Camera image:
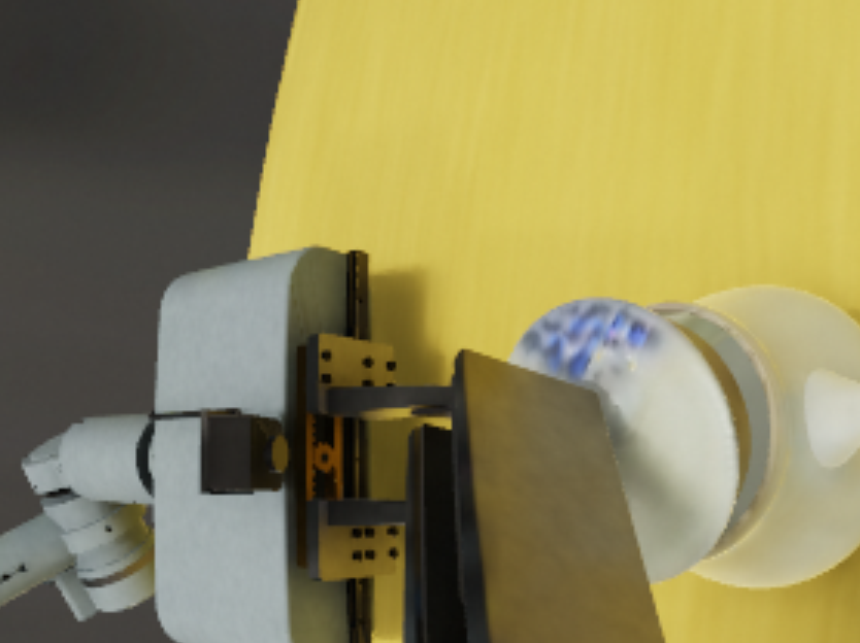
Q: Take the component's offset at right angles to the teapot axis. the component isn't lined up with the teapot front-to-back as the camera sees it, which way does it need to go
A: back, away from the camera

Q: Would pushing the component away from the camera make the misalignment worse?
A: No

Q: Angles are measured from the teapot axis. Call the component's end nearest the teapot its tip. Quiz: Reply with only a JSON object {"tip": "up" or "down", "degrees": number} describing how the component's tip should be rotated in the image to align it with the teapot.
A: {"tip": "down", "degrees": 14}

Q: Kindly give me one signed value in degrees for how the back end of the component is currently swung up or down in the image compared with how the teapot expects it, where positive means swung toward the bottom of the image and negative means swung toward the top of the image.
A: +14°
